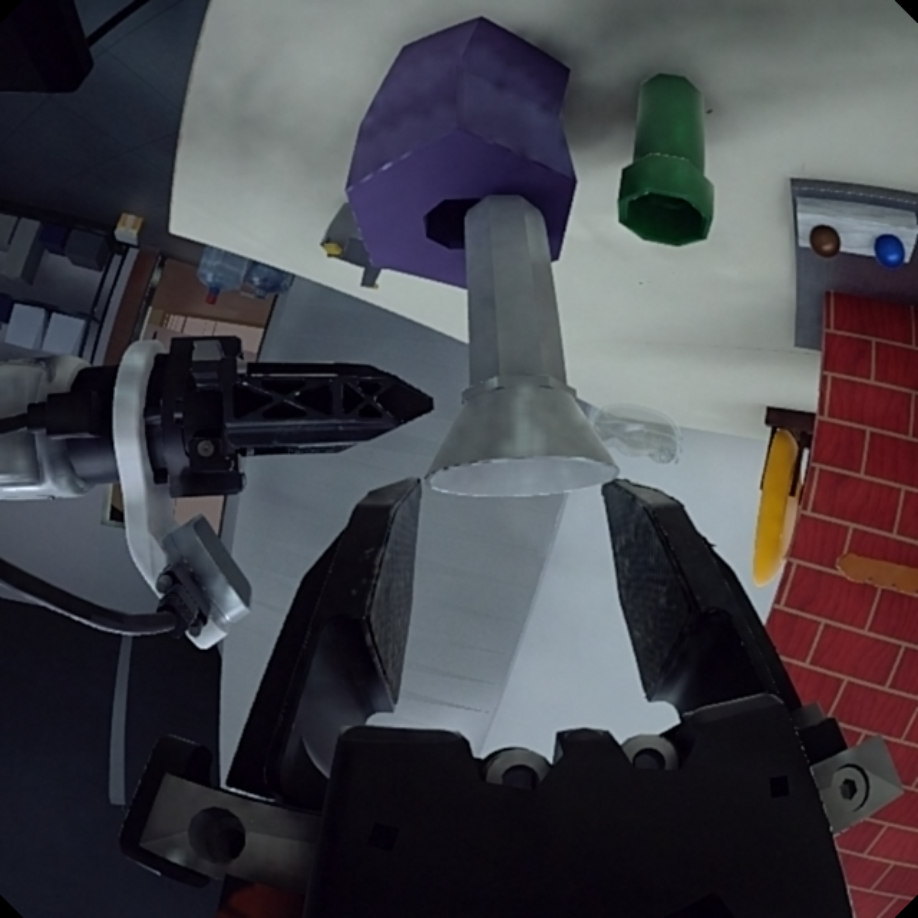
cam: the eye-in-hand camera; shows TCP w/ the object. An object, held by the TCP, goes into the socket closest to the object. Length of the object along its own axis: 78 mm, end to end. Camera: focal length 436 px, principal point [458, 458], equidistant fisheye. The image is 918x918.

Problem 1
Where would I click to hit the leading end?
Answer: [502, 219]

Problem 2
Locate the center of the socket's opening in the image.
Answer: [463, 225]

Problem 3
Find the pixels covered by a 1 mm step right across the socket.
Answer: 3.3

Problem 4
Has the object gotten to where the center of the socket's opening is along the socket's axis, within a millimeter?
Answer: Yes

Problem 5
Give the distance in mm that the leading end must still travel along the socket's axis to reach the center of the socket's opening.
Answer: 0.6 mm

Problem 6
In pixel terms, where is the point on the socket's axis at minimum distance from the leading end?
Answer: [463, 226]

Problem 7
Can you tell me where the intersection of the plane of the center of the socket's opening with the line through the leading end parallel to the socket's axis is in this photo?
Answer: [502, 217]

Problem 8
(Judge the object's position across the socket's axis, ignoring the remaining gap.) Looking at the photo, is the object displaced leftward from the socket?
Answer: No

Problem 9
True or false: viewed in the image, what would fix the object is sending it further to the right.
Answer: False

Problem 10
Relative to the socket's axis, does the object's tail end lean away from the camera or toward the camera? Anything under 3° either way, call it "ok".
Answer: ok

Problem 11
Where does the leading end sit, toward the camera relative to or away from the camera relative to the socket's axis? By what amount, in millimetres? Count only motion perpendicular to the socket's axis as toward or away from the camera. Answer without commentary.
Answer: Toward, 2.8 mm

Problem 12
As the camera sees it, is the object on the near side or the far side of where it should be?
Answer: the near side

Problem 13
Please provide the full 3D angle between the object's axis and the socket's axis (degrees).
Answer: 1.6°
